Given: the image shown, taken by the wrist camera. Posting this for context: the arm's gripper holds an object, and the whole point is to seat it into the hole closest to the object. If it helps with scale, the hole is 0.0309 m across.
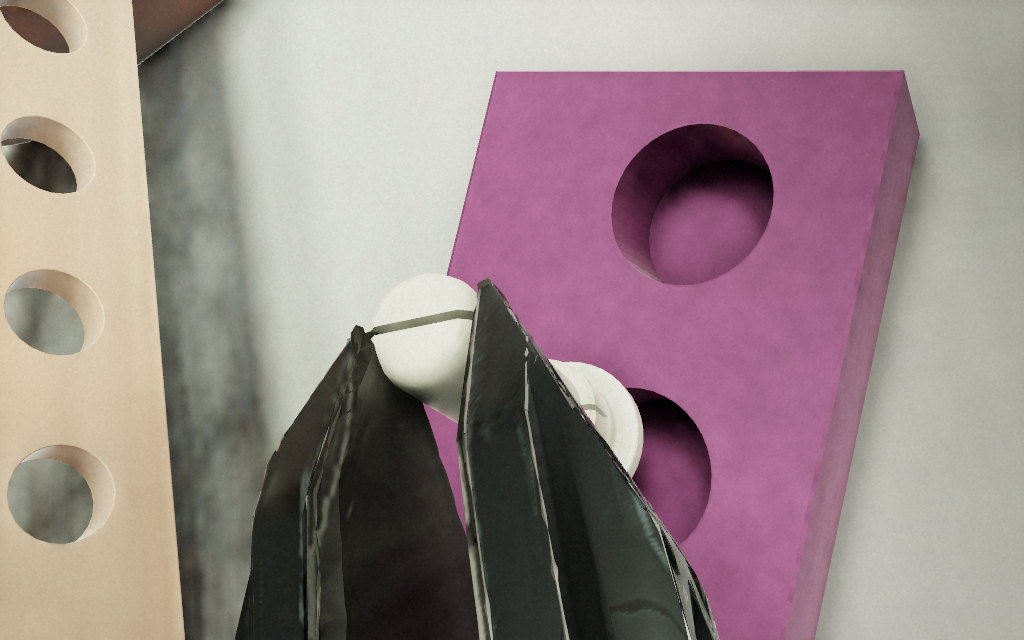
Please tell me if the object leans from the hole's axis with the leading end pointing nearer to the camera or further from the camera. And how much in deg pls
6 degrees further

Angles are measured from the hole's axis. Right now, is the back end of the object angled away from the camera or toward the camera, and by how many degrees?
Toward the camera, 6 degrees

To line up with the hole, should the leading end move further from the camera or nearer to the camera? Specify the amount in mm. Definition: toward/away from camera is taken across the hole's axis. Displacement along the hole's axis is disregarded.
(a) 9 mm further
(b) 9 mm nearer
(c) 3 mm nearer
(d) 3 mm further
b

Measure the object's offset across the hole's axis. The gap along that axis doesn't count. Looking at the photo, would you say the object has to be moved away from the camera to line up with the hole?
No

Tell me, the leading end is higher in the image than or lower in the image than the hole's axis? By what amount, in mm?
5 mm higher

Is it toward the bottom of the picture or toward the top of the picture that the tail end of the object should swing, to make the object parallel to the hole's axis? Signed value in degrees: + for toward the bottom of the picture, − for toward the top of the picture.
12

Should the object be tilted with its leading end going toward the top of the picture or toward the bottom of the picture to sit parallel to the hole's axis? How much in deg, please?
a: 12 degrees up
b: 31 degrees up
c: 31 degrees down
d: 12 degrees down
a
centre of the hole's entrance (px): (627, 472)
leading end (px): (571, 442)
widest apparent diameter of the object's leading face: 151 px
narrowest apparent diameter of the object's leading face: 138 px
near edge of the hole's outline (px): (711, 480)
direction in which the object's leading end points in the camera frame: [0.39, 0.38, 0.84]
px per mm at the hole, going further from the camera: 5.1
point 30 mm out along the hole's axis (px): (549, 469)
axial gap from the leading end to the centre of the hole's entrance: 5 mm
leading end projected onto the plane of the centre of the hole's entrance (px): (584, 443)
